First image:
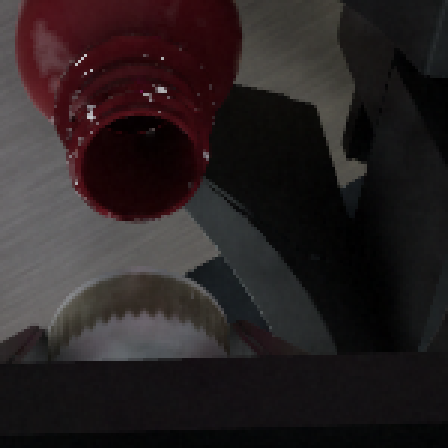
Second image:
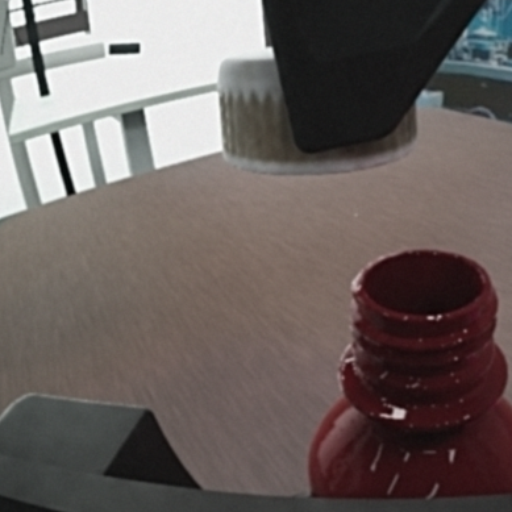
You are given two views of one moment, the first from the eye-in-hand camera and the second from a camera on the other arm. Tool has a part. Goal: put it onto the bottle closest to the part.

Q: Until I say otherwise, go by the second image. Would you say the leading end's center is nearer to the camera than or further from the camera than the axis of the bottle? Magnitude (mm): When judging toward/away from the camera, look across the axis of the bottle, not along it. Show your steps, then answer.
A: The second image: leading end at [319, 145], bottle at [423, 280]
The first image: leading end at [138, 346], bottle at [139, 167]
Let g be the gap along the axis, d the offset away from the second image's camera, and s the offset to the right in the second image
s ≈ -16.1 mm
In the second image it looks 20.9 mm out along the axis: 0.86 g + 0.51 d + 0.05 s = 20.9
In the first image it looks -2.6 mm across the axis (right is positive): -0.98 d + 0.17 s = -2.6
Solving: g = 25.3 mm, d = -0.1 mm
Final answer: nearer, 0.1 mm
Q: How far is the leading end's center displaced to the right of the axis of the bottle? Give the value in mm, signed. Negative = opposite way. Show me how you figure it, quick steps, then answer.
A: Leading end at [319, 145], bottle at [423, 280]
Gap along the axis ≈ 25.4 mm
Pushed straight on, it lands at [333, 285]
Its miss has a component of 91.0 px to the left
Scale that way ≈ 5.67 px/mm
Offset = 91.0 / 5.67 = 16.0 mm
Final answer: -16.0
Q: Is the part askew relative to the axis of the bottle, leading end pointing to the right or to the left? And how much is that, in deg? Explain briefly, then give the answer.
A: Leading end at [319, 145]
10 mm back along its center line: [316, 82]
If it were straight, that would be at [314, 83]
The difference has a component of 1.9 px to the right
At about 6.58 px/mm, that's 1.9 / 6.58 = 0.3 mm
Its tail end leans asin(0.3 / 10) = 2° that way, so its leading end points to the left
Final answer: left, 2°
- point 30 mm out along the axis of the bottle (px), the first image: [149, 283]
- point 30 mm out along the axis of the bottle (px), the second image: [421, 111]
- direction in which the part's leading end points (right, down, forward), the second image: [0.02, 0.90, 0.43]
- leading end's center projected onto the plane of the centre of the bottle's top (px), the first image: [132, 241]
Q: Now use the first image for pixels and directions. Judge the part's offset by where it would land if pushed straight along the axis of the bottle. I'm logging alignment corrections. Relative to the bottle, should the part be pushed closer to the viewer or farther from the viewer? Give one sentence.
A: It should be pushed closer to the viewer.
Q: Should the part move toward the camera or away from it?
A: toward
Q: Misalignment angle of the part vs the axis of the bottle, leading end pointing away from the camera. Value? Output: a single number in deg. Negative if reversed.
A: 2
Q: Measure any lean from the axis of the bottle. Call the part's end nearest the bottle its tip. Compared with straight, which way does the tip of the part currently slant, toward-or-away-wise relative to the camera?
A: Away from the camera
